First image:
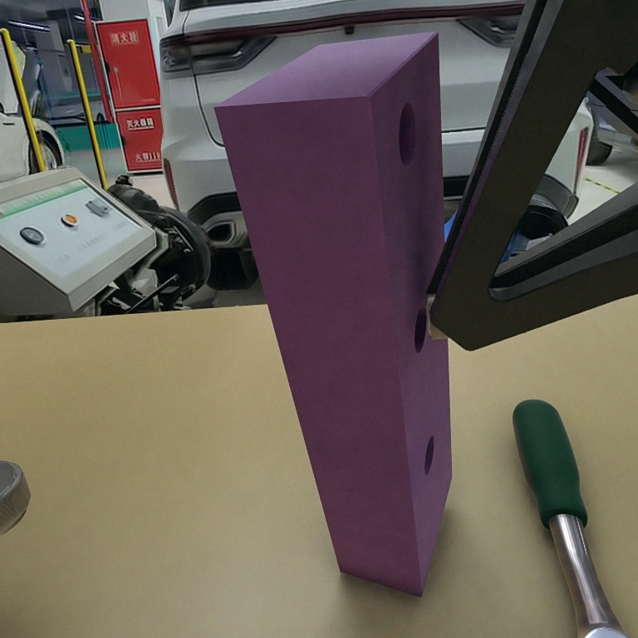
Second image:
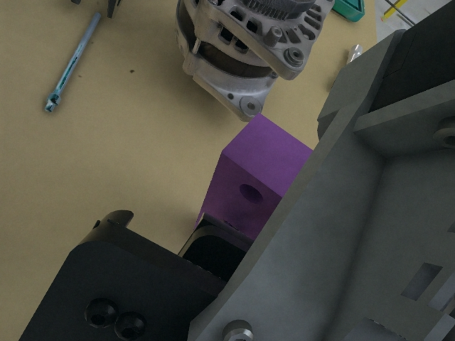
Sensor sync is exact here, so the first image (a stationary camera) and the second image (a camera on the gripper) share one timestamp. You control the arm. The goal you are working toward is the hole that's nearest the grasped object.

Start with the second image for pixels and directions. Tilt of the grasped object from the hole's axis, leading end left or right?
left
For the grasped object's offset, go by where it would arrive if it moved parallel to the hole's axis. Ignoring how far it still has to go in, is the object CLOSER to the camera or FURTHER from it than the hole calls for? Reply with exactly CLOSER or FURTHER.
CLOSER
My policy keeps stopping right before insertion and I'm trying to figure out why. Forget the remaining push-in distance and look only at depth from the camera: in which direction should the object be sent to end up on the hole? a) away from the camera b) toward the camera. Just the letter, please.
a
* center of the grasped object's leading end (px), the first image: (428, 317)
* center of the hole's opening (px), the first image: (420, 329)
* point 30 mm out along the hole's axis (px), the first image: (538, 342)
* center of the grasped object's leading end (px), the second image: (222, 223)
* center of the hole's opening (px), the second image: (227, 226)
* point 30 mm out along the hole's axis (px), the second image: (198, 264)
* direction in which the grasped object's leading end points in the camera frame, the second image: [0.36, -0.75, 0.56]
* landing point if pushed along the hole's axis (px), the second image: (225, 219)
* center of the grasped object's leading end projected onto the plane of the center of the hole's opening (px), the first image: (416, 315)
